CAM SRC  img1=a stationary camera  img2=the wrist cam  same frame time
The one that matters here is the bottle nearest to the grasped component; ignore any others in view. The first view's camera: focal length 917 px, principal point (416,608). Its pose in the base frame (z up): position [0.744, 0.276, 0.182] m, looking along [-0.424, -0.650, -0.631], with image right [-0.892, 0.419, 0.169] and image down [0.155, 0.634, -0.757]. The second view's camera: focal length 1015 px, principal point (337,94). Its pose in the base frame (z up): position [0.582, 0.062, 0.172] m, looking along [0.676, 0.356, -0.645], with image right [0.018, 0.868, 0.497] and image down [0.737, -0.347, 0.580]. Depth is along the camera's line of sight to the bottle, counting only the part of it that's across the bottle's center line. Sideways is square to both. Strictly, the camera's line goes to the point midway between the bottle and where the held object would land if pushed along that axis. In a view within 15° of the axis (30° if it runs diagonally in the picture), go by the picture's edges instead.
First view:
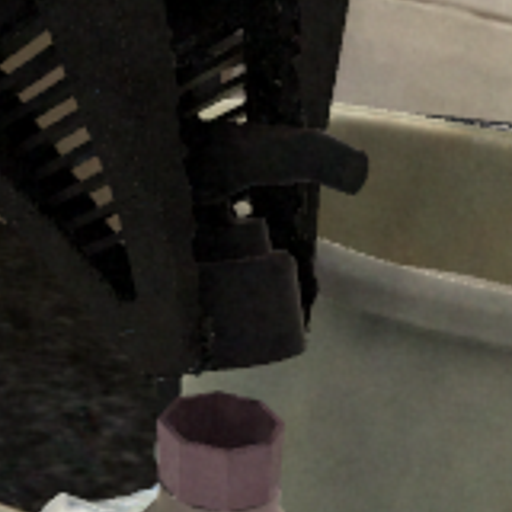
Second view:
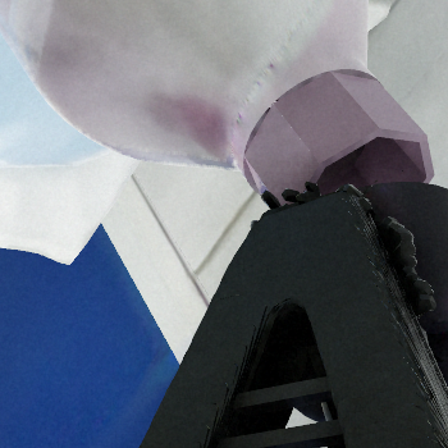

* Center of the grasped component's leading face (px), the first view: (231,355)
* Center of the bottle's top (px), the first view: (222,420)
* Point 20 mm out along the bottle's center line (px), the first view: (226,328)
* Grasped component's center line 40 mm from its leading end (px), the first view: (196,134)
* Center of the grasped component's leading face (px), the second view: (366,250)
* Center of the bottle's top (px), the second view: (364,195)
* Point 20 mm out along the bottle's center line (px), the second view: (440,291)
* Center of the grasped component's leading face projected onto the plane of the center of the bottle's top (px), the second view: (326,196)
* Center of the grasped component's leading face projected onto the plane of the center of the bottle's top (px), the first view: (229,404)

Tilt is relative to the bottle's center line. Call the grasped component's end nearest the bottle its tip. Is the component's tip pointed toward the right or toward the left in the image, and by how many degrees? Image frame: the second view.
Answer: Toward the right, 18°

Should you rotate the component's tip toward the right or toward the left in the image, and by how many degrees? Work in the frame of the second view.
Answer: Toward the left, 18°

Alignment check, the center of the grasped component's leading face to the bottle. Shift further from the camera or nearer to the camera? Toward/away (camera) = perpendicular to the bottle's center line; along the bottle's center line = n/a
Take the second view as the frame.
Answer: Further

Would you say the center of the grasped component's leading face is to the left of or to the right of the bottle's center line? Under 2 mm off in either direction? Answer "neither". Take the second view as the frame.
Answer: Left

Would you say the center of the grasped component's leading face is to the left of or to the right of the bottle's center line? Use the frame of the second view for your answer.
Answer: Left

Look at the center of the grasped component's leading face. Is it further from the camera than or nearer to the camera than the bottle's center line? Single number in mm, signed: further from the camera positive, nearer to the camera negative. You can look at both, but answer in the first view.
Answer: 7.0

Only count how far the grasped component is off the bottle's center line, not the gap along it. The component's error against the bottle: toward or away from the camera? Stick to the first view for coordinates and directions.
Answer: Away
